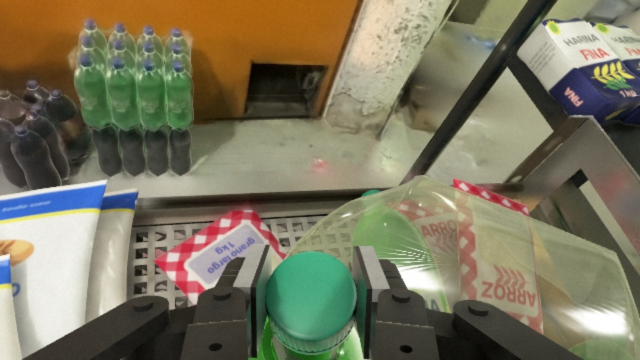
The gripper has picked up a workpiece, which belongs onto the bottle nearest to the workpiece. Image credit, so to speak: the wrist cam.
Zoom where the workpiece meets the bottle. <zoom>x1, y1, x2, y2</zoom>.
<zoom>200, 200, 360, 360</zoom>
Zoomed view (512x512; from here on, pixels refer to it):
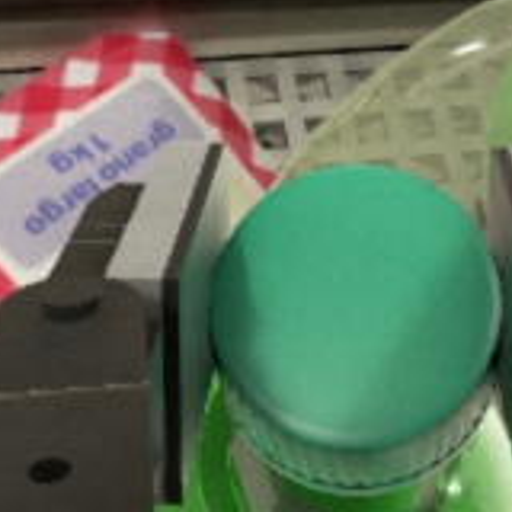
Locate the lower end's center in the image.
[359, 346]
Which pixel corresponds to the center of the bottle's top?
[361, 419]
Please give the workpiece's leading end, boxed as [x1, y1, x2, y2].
[218, 215, 499, 495]
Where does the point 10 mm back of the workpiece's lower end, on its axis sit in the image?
[357, 316]
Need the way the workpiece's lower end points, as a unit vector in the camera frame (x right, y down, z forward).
[0.01, 0.57, 0.82]
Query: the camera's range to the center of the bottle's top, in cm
16.2 cm
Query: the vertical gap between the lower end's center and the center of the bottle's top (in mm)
8
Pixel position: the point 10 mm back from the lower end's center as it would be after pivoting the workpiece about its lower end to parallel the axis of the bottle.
[380, 313]
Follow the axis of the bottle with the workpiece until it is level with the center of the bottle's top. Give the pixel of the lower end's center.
[343, 371]
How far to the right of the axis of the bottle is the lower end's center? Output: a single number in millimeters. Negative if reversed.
-2
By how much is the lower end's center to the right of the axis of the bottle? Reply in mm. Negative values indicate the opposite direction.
-2
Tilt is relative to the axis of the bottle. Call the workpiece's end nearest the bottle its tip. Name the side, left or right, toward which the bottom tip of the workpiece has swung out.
right
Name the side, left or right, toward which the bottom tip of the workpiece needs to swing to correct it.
left
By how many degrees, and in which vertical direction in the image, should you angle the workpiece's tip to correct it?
3° down
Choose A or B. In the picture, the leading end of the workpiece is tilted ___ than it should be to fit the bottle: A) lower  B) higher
B
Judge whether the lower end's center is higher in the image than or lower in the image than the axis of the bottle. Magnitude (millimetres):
5 mm higher
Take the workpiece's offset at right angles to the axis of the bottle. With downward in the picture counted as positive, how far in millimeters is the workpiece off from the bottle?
-5 mm
